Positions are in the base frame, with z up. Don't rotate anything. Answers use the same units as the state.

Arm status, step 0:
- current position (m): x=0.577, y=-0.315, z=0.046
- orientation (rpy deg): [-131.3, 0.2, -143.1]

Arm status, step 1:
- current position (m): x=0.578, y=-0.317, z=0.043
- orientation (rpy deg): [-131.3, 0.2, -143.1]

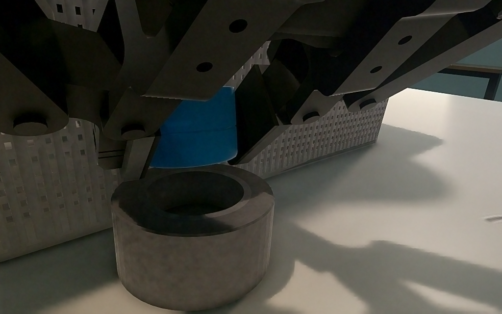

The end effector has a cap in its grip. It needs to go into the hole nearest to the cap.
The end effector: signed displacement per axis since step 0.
x=0.001, y=-0.002, z=-0.003

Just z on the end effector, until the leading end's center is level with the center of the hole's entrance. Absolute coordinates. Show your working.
Now at x=0.578, y=-0.317, z=0.043
Move by x=0.000, y=0.000, z=-0.010
x: 0.578 + 0.000 = 0.578
y: -0.317 + 0.000 = -0.317
z: 0.043 - 0.010 = 0.033
=> x=0.578, y=-0.317, z=0.033

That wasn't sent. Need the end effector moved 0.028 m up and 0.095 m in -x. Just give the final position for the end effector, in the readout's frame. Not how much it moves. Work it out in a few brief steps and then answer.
Now at x=0.578, y=-0.317, z=0.043
Move by x=-0.095, y=0.000, z=0.028
x: 0.578 - 0.095 = 0.483
y: -0.317 + 0.000 = -0.317
z: 0.043 + 0.028 = 0.071
=> x=0.483, y=-0.317, z=0.071
